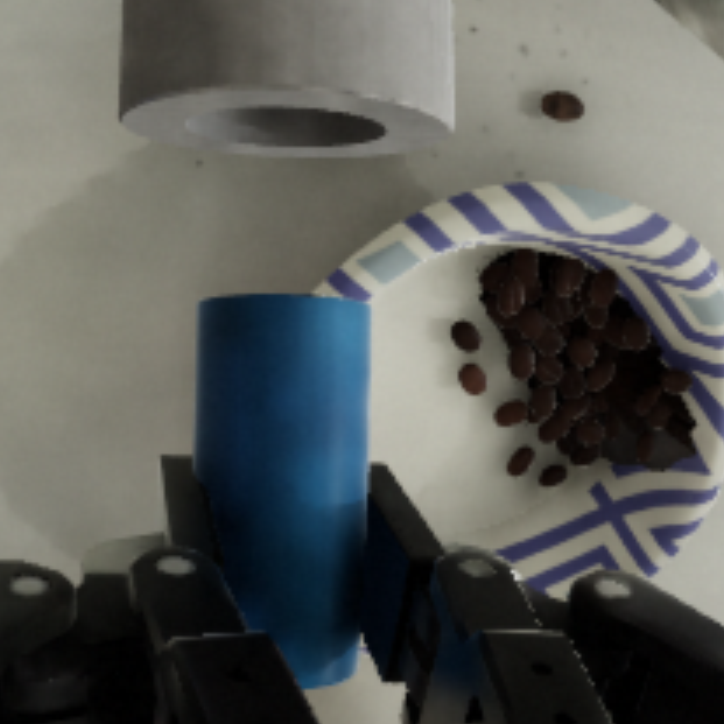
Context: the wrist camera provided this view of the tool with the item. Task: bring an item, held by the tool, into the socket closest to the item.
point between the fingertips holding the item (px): (265, 512)

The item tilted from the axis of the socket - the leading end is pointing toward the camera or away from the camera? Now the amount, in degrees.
5° away

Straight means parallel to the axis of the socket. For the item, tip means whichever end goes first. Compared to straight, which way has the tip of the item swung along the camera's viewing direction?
Away from the camera
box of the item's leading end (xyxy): [196, 293, 371, 312]
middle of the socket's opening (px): (285, 128)
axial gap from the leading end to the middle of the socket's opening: 28 mm
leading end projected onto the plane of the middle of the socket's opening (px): (288, 132)
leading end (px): (284, 303)

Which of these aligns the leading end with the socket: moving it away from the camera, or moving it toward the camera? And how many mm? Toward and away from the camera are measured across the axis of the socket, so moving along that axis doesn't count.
Can't tell exactly from this view: probably between 8 mm toward and 5 mm away. A closer look or another angle would help.

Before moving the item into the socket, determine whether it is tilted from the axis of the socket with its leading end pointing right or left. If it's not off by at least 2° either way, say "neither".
neither

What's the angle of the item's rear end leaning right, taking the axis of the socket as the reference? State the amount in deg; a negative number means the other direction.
1
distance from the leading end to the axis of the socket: 3 mm
